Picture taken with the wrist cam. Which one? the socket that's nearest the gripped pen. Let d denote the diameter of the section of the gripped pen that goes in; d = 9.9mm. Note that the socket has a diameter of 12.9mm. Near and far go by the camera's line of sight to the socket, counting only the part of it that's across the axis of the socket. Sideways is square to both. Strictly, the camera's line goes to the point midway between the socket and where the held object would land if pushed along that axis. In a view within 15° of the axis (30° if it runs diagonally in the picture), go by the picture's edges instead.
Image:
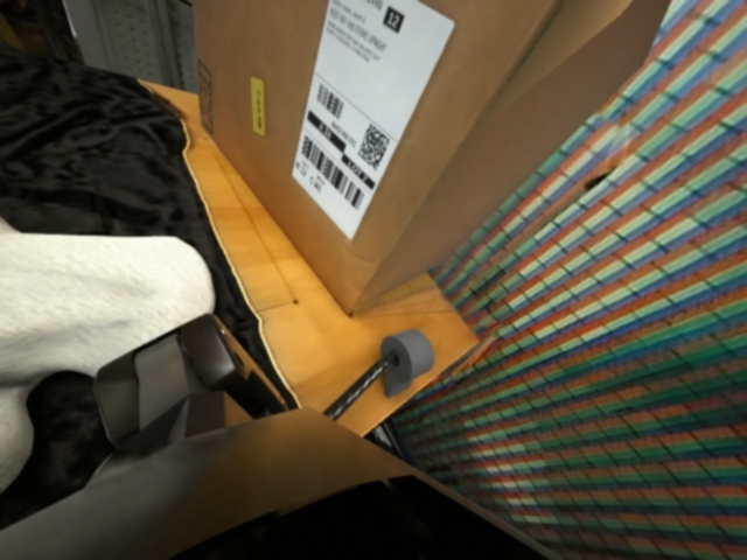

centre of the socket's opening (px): [394, 359]
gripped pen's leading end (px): [394, 352]
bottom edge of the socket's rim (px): [397, 366]
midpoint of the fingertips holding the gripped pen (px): [292, 453]
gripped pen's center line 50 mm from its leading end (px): [357, 389]
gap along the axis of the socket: 1.6 mm
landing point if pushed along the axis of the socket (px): [395, 351]
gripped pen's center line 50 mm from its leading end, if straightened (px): [345, 370]
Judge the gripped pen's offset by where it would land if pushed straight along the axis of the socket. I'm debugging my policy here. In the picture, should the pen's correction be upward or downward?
Downward
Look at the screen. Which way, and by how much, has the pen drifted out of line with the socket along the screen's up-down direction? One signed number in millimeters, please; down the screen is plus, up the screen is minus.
-6.0 mm
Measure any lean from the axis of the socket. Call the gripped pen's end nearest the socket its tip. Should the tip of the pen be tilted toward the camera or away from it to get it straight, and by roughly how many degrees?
Toward the camera, 5°
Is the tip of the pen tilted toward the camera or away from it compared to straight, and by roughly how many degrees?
Away from the camera, 5°
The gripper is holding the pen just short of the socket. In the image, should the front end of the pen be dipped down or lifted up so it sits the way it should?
down
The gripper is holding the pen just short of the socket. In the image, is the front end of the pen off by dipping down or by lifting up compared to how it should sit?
up
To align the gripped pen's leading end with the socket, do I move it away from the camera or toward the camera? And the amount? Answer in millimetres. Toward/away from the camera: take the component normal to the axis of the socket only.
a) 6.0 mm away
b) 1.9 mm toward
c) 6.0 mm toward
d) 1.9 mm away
a
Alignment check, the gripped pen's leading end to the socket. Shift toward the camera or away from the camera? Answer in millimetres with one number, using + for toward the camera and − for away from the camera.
-6.0
